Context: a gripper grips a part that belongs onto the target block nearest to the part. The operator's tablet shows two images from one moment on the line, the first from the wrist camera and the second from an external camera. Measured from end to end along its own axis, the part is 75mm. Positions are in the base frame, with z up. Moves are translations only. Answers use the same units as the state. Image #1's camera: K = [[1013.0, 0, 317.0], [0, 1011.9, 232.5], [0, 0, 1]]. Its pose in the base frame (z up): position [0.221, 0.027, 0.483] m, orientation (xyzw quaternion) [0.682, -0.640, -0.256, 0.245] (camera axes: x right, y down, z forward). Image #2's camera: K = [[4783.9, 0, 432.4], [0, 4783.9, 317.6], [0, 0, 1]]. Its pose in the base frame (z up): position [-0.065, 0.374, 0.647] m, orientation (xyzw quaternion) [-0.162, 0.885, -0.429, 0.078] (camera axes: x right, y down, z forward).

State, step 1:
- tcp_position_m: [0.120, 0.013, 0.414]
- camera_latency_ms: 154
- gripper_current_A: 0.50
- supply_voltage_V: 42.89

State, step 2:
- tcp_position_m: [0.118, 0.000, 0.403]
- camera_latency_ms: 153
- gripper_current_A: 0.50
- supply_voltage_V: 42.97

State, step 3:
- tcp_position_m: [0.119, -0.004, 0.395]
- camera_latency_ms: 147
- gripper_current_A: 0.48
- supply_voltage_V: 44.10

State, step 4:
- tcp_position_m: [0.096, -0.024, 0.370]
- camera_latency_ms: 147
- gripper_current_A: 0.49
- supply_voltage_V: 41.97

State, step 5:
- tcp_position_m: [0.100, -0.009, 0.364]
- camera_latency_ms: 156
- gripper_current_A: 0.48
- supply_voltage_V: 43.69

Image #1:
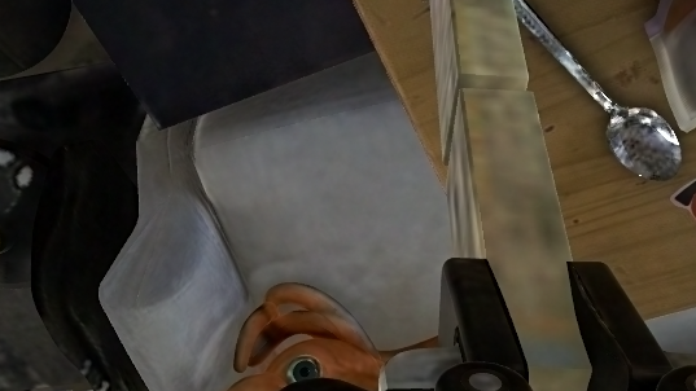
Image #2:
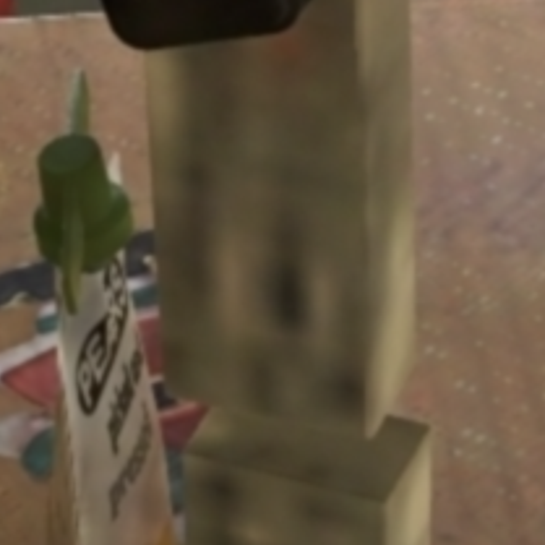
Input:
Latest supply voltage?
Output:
43.69 V
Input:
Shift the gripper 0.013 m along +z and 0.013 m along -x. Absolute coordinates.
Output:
[0.087, -0.009, 0.377]
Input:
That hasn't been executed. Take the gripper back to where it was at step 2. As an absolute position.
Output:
[0.118, 0.000, 0.403]
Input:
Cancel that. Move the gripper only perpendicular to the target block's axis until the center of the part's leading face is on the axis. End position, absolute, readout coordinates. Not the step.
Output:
[0.098, -0.009, 0.364]
